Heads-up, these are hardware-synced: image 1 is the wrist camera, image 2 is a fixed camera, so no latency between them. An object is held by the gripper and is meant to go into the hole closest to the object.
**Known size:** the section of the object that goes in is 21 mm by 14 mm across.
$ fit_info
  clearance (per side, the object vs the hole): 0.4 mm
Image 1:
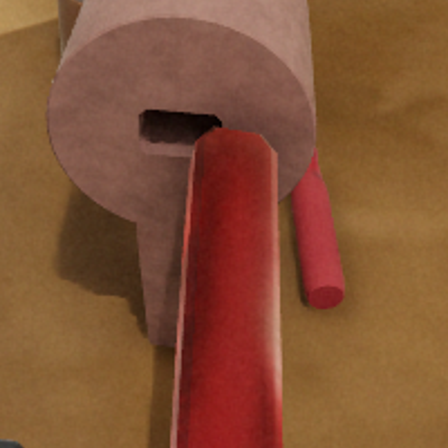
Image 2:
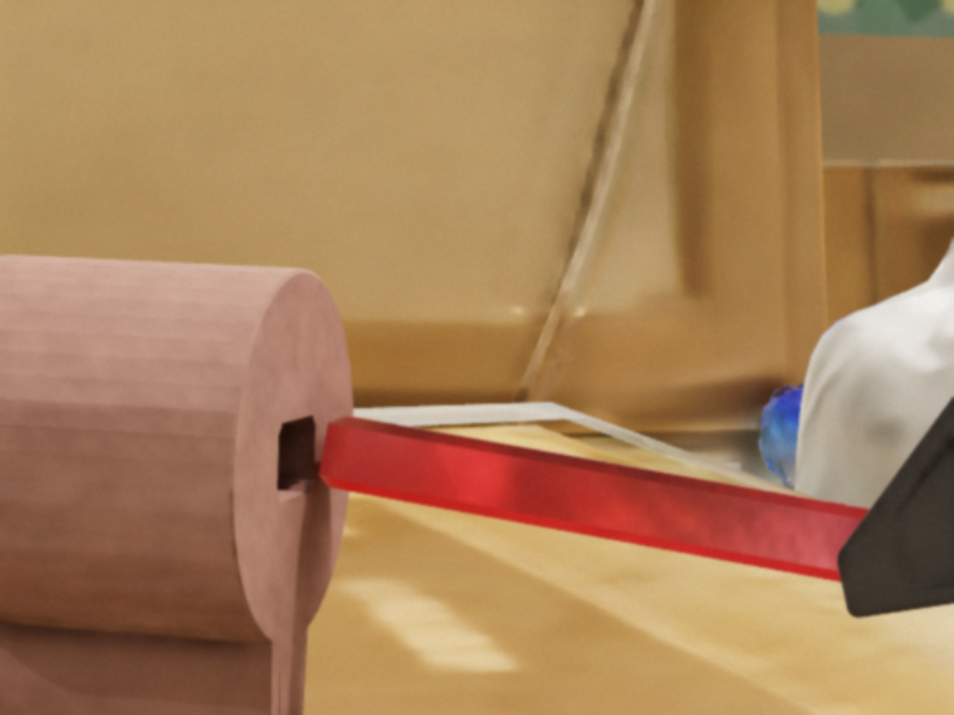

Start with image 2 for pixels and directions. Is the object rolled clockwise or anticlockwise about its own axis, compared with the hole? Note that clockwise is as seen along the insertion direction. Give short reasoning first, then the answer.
Across its leading end, its midline runs from (325, 482) to (337, 416)
Matched to the hole, that would run from (327, 482) to (336, 416)
So it's rolled about 7° clockwise
=> Clockwise
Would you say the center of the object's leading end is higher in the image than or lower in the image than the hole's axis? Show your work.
Leading end at (331, 449), hole at (296, 458)
Gap along the axis ≈ 2.3 mm
Pushed straight in, it lands at (320, 448)
Its miss has a component of 10.6 px toward the top of the picture
Scale that way ≈ 5.24 px/mm
Offset = 10.6 / 5.24 = 2.0 mm
=> Higher
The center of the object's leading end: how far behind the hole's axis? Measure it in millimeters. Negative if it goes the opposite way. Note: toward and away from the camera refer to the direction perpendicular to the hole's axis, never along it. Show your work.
Image 2: leading end at (331, 449), hole at (296, 458)
Image 1: leading end at (233, 143), hole at (179, 134)
Let g be the gap along the axis, d the offset away from image 2's camera, and s the offset downward in image 2
s ≈ -2.0 mm
In image 2 it looks 6.6 mm out along the axis: 0.95 g + 0.32 d = 6.6
In image 1 it looks 14.1 mm across the axis (right is positive): 1.0 d - 0.04 s = 14.1
Solving: g = 2.2 mm, d = 14.0 mm
=> 14.0
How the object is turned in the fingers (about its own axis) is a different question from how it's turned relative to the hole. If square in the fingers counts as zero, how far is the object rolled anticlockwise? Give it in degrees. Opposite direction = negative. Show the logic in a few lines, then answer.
Across its leading end, its midline runs from (325, 482) to (337, 416)
Square in the fingers, that would run from (327, 482) to (336, 416)
So it's rolled about 10° clockwise
=> -10
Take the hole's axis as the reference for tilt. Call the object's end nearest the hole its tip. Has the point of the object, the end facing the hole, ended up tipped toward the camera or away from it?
Toward the camera
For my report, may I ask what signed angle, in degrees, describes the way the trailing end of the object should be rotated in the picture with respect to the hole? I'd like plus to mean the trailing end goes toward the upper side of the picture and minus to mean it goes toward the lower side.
+6°
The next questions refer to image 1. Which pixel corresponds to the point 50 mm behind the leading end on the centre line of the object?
(226, 304)
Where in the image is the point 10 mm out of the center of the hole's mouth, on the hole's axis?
(176, 159)
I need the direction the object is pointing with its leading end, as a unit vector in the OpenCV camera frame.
[-0.01, -0.70, 0.71]
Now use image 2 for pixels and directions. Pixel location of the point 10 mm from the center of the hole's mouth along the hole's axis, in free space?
(347, 461)
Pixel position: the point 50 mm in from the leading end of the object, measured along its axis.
(582, 495)
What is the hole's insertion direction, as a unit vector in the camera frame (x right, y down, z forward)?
[-0.96, -0.05, 0.26]
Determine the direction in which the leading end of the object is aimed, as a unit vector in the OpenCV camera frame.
[-0.96, -0.17, 0.24]
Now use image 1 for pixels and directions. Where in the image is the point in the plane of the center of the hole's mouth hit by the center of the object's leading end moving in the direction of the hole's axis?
(233, 138)
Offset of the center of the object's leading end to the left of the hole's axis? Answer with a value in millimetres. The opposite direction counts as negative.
-14.2
